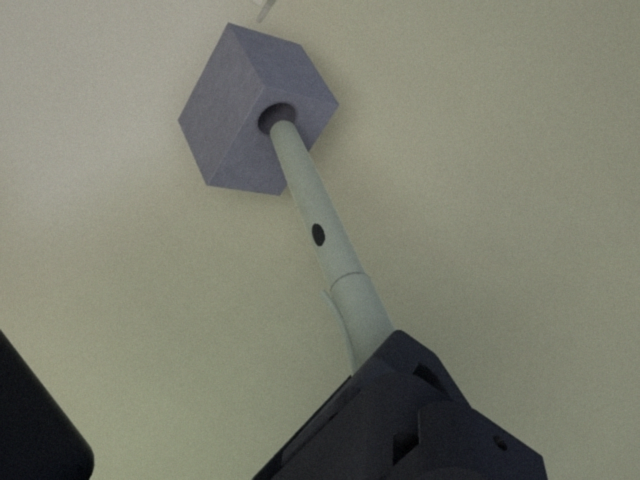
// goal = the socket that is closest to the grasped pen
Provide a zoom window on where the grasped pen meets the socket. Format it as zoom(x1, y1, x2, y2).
zoom(190, 80, 340, 230)
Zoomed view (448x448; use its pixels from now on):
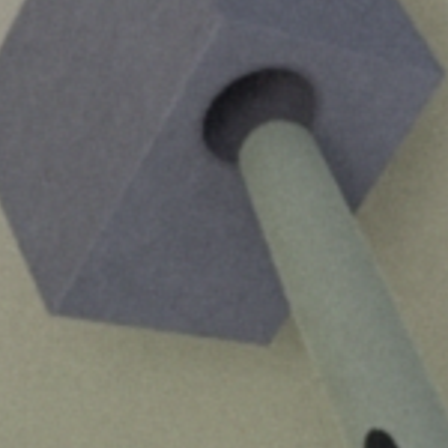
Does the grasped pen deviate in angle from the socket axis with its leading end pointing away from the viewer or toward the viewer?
Away
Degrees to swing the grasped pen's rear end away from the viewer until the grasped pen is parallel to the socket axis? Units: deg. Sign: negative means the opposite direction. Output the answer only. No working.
9.2
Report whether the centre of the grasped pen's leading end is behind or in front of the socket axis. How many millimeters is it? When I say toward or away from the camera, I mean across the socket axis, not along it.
2.7 mm behind
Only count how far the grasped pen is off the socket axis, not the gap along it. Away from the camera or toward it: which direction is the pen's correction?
Toward the camera.
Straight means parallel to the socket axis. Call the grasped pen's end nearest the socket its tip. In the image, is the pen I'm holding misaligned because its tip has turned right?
Yes
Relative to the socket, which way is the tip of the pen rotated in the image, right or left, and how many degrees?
Right, 3.6 degrees
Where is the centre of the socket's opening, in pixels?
(259, 117)
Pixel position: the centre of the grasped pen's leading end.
(273, 145)
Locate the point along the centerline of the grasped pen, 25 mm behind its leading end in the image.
(324, 264)
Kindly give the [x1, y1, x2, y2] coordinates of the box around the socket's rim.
[202, 68, 316, 164]
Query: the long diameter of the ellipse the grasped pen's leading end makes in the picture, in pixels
74
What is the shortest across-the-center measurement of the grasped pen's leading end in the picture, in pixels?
59
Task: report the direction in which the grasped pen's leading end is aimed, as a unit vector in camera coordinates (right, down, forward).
[-0.28, -0.67, 0.69]
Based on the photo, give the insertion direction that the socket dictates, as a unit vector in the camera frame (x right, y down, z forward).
[-0.39, -0.72, 0.57]
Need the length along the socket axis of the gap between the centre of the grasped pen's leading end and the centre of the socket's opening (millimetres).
2.9
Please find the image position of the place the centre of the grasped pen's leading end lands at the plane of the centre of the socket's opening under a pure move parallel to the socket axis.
(265, 131)
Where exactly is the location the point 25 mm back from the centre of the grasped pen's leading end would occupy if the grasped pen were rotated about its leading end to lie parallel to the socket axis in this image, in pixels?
(347, 278)
